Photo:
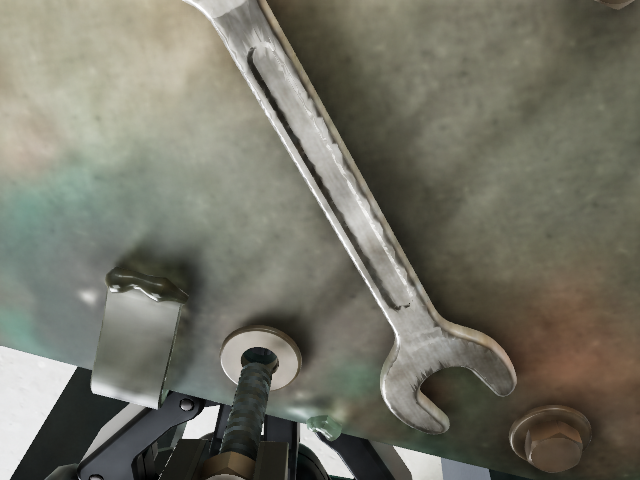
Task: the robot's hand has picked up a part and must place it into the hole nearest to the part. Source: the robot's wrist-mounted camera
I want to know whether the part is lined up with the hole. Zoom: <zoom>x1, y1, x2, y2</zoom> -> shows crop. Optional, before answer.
<zoom>180, 300, 360, 480</zoom>
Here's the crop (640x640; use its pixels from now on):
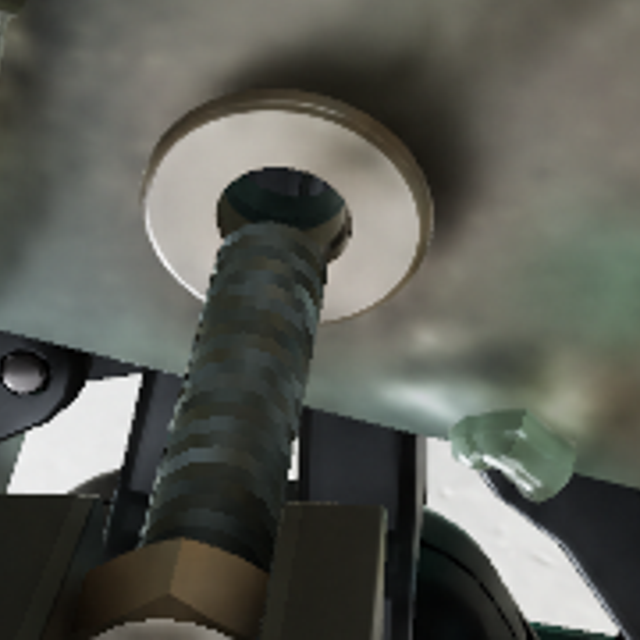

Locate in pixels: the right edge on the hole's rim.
[351, 235]

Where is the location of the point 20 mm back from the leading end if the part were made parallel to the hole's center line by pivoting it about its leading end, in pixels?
[230, 445]

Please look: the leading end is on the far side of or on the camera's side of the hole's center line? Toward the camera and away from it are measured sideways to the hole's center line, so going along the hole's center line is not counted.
Far side

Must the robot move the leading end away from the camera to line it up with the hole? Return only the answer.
No

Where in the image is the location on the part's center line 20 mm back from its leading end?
[234, 426]

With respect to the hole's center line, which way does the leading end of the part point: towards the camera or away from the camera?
Away

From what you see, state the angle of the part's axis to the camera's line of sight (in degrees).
36

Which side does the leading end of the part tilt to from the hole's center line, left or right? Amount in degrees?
0 degrees

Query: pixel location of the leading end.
[272, 263]

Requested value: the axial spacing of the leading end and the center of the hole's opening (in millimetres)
3.3

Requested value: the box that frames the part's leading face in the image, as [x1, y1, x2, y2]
[216, 216, 328, 310]

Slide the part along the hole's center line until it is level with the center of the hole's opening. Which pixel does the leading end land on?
[278, 237]

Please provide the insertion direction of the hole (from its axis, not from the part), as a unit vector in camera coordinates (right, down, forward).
[0.07, -0.48, 0.87]
